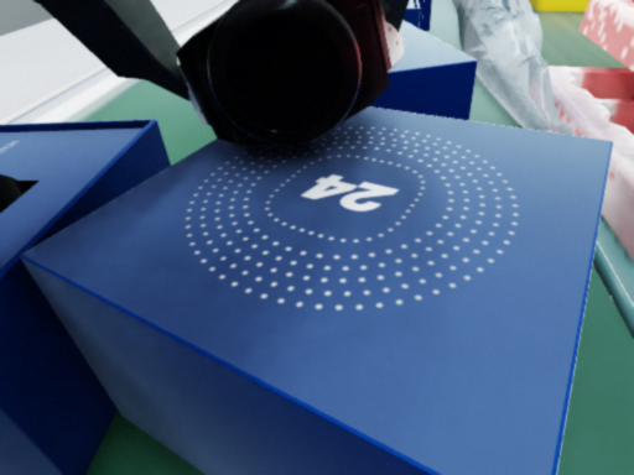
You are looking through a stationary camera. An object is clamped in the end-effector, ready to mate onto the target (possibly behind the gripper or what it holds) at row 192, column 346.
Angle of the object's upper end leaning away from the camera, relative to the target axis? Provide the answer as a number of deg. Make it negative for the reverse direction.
-1
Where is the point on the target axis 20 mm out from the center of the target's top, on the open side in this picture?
[343, 126]
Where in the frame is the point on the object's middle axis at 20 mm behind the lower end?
[287, 78]
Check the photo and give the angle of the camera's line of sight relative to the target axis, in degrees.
59°
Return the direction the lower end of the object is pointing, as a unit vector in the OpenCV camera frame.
[0.30, 0.75, 0.59]
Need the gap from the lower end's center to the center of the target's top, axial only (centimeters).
0.71 cm
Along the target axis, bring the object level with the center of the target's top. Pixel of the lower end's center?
[310, 159]
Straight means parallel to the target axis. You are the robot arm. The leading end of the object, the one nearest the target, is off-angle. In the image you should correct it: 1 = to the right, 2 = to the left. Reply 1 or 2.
2
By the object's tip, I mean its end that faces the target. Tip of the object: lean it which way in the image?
Left
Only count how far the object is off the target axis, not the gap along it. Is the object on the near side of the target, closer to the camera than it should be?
No
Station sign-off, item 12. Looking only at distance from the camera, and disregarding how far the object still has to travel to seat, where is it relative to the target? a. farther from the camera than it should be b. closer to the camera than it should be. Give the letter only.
a
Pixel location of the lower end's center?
[308, 139]
